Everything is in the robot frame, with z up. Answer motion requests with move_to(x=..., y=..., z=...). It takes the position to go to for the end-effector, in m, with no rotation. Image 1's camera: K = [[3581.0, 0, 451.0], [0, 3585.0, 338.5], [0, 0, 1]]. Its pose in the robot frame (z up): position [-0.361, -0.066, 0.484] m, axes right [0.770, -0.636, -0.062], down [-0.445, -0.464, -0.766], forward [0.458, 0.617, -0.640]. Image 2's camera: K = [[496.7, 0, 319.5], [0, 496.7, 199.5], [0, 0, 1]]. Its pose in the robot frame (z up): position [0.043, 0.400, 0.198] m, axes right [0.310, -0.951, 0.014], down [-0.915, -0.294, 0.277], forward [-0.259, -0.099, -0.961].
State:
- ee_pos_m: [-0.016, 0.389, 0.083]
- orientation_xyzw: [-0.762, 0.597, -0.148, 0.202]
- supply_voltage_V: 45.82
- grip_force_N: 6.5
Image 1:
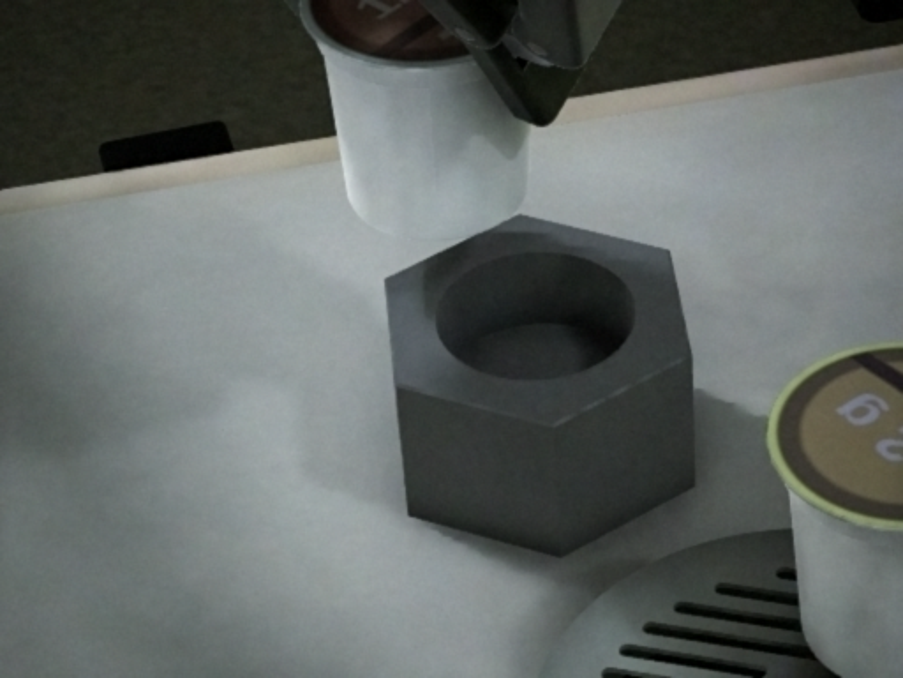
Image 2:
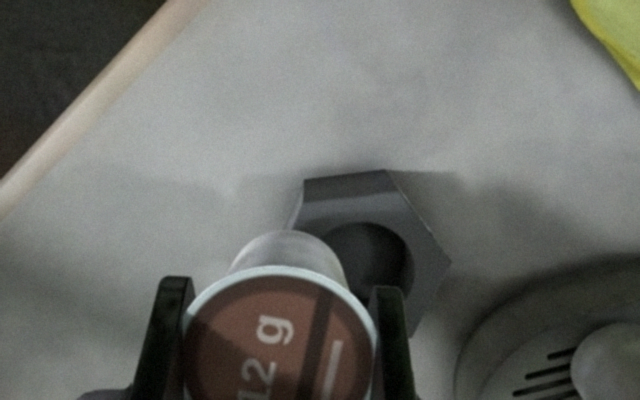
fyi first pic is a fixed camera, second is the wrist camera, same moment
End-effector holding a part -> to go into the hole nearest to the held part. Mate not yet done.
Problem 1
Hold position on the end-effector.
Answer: move_to(x=-0.016, y=0.389, z=0.083)
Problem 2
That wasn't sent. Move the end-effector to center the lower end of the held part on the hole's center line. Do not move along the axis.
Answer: move_to(x=-0.014, y=0.364, z=0.083)
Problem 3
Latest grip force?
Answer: 6.5 N
